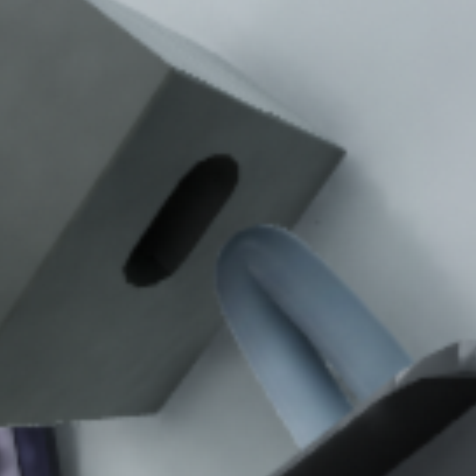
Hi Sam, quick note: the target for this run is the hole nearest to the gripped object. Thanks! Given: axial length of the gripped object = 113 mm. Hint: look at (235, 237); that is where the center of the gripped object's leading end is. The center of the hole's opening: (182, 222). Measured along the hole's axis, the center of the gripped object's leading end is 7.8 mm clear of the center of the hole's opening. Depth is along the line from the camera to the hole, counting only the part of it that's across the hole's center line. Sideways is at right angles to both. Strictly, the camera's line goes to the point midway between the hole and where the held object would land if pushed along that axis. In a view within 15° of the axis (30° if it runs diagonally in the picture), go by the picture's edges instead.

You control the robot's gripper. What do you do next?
Tilt the gripped object's tail end 12° toward the top of the picture, pivoting on its leading end. Shift the gripped object 3.4 mm toward the bottom of the picture. Then push it straight in.
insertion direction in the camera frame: [-0.66, -0.54, 0.52]
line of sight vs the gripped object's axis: 66°
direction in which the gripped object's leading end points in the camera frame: [-0.52, -0.69, 0.50]
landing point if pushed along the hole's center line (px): (198, 206)
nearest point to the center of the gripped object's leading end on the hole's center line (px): (218, 254)
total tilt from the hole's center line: 12°
